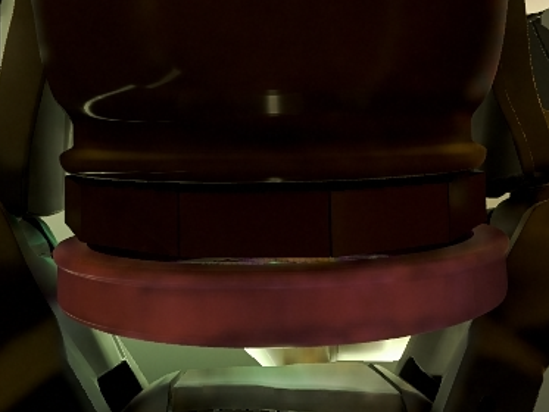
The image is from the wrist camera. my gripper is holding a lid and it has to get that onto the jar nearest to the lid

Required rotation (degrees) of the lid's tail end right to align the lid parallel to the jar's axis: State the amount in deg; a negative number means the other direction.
-0.7

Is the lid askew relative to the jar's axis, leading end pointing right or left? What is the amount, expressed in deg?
Left, 0.7°

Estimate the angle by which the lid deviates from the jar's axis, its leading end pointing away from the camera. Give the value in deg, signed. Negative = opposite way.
3.8

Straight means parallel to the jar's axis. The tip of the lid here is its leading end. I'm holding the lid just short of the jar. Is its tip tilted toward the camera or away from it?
Away from the camera.

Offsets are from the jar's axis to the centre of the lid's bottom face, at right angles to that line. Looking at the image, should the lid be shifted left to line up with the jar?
Yes

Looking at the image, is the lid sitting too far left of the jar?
No
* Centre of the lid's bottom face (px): (279, 231)
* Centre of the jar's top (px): (273, 212)
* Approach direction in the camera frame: [-0.02, -1.00, 0.08]
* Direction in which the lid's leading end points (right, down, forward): [-0.03, -0.99, 0.14]
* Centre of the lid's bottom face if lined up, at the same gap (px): (273, 235)
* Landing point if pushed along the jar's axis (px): (278, 209)
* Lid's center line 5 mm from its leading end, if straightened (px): (279, 263)
